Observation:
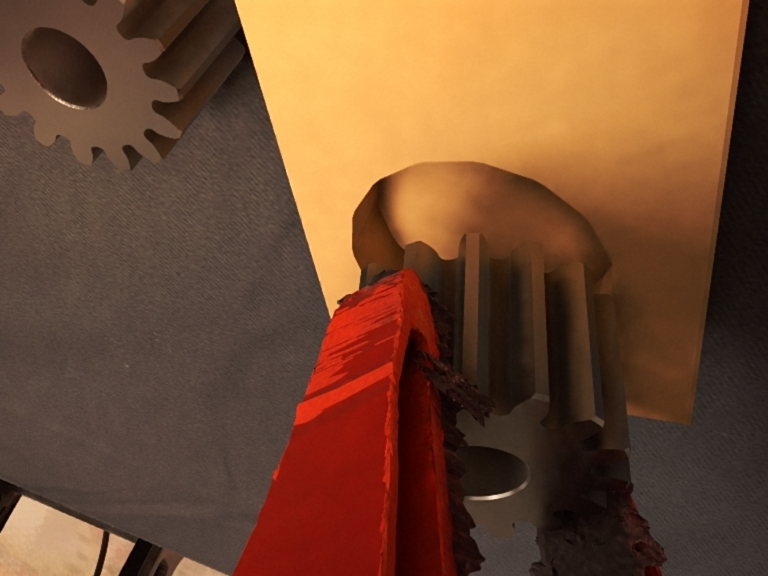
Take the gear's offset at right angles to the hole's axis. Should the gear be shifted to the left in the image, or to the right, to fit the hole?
It should be shifted to the left.

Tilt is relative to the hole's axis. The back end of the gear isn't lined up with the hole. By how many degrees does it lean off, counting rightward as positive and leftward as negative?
+14°

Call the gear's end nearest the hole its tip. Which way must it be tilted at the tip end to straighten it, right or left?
right
